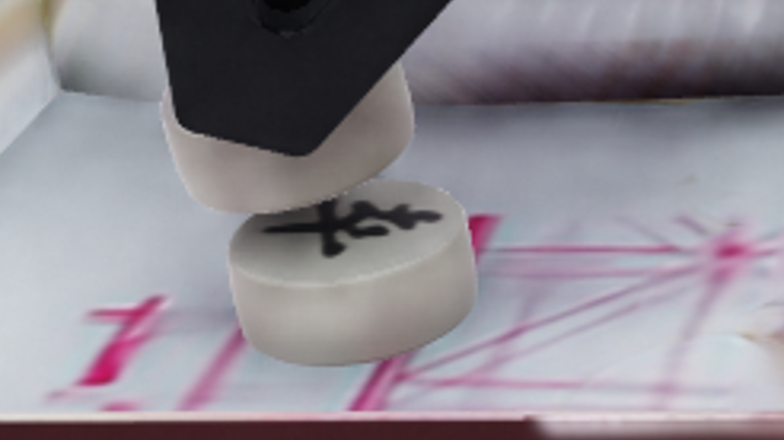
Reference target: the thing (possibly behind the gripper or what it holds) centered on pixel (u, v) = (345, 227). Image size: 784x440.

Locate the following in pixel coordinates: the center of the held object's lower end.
(301, 156)

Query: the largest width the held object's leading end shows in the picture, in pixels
240

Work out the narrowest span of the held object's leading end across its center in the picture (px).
101

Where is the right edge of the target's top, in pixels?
(465, 206)

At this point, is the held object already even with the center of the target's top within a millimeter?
No

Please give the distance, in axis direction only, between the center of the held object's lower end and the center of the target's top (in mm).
5.9

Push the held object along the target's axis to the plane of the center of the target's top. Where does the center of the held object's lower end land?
(310, 204)

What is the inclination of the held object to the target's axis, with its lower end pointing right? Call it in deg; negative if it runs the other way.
6

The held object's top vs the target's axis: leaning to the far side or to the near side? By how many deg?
3° to the near side

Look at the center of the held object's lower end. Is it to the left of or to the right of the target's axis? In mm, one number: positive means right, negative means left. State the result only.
-3.4

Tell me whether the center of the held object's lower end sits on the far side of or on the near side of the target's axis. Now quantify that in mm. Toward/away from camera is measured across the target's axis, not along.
7.8 mm to the far side
